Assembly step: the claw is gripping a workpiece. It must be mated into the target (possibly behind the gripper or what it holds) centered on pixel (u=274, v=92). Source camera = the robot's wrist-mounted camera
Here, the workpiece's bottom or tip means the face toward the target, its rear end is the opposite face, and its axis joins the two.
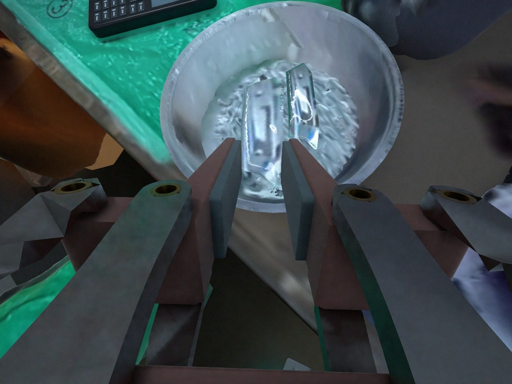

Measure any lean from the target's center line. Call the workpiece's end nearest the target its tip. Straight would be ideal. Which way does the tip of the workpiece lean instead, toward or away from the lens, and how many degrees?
Away from the lens, 3°

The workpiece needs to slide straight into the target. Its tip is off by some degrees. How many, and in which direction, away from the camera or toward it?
3 degrees, away from the camera.

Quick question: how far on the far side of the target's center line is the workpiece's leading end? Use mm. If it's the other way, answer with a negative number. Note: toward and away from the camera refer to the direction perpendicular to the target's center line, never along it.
-29.6

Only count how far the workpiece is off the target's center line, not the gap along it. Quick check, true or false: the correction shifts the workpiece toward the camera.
False

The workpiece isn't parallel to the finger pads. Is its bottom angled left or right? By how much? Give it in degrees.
Unclear from this view: probably between 26° left and 7° right. A closer look or another angle would help.

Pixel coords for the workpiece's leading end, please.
(262, 128)

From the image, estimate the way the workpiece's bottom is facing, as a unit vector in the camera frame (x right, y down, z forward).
[-0.01, 0.22, 0.98]

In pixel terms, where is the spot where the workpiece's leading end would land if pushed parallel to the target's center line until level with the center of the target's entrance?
(263, 138)
